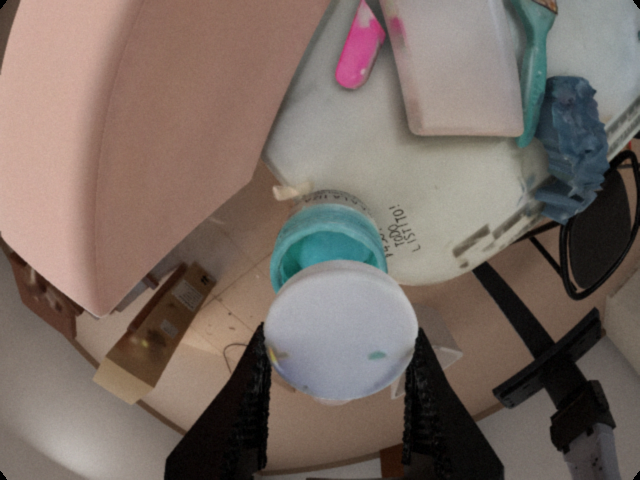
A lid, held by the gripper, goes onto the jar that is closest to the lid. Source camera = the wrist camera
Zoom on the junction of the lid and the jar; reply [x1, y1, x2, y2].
[220, 130, 480, 390]
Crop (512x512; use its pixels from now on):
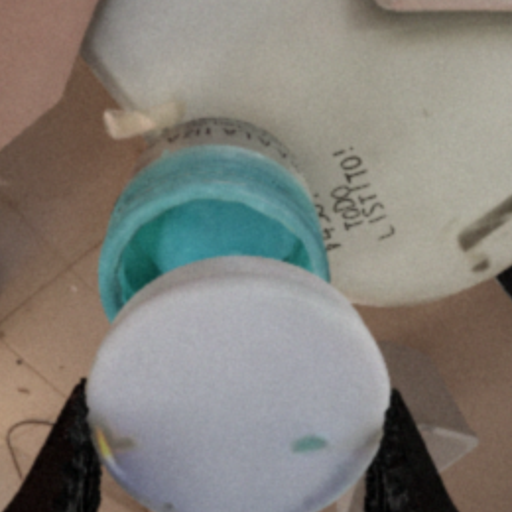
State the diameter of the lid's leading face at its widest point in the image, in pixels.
278 px
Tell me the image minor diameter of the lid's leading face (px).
240 px
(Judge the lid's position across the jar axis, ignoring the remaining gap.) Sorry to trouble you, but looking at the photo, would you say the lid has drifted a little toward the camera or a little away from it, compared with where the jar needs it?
away
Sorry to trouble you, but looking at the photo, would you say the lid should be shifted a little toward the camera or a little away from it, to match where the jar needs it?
toward
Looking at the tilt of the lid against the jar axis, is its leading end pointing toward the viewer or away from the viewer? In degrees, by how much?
away, 13 degrees
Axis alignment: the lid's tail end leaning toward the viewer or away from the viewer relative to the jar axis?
toward
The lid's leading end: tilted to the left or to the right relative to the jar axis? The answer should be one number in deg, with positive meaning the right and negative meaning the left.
0
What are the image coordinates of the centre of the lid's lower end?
(237, 389)
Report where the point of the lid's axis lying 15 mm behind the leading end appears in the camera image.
(237, 423)
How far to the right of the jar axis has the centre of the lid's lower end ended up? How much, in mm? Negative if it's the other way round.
+6
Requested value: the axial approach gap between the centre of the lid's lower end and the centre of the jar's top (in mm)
30 mm
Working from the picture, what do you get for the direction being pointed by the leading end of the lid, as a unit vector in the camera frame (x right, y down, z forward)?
[0.06, -0.19, 0.98]
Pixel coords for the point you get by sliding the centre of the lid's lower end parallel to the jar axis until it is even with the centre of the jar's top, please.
(235, 319)
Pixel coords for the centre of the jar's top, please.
(213, 297)
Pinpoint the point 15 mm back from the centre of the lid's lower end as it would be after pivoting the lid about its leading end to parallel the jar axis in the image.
(237, 434)
